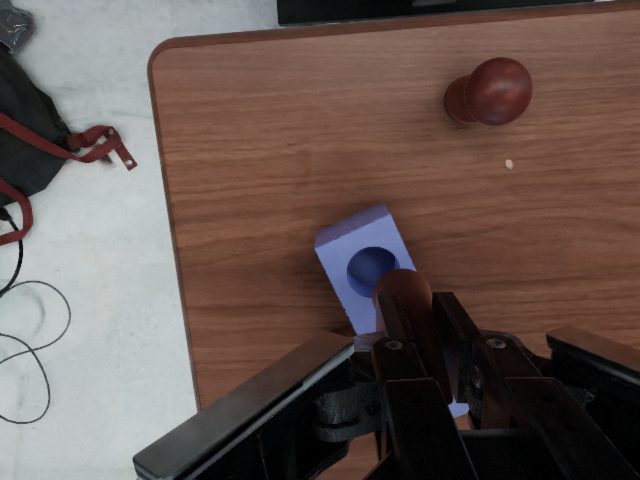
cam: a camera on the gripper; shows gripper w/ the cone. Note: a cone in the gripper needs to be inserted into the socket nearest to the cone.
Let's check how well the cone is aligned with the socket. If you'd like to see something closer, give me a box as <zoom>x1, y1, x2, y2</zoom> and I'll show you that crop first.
<zoom>260, 200, 510, 450</zoom>
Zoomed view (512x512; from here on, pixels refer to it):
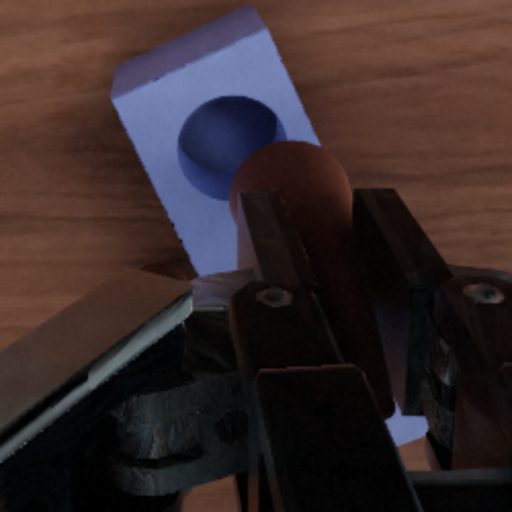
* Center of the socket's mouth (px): (232, 149)
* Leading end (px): (289, 197)
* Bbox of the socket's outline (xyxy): [177, 95, 287, 201]
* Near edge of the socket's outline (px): (214, 98)
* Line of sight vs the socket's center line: 18°
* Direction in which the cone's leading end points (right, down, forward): [0.01, -0.24, 0.97]
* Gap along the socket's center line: 32 mm
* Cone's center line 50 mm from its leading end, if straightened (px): (335, 310)
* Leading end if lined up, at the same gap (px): (245, 195)
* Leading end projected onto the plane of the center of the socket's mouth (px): (270, 151)

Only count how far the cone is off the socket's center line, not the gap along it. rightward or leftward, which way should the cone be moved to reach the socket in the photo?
leftward

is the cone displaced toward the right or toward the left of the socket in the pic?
toward the right

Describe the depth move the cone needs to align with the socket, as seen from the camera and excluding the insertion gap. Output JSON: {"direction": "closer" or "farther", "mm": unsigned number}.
{"direction": "closer", "mm": 4}

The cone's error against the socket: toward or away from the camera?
Away

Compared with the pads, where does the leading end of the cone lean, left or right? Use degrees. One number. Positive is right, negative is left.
0

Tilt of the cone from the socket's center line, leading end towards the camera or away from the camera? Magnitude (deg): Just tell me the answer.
Towards, 1°
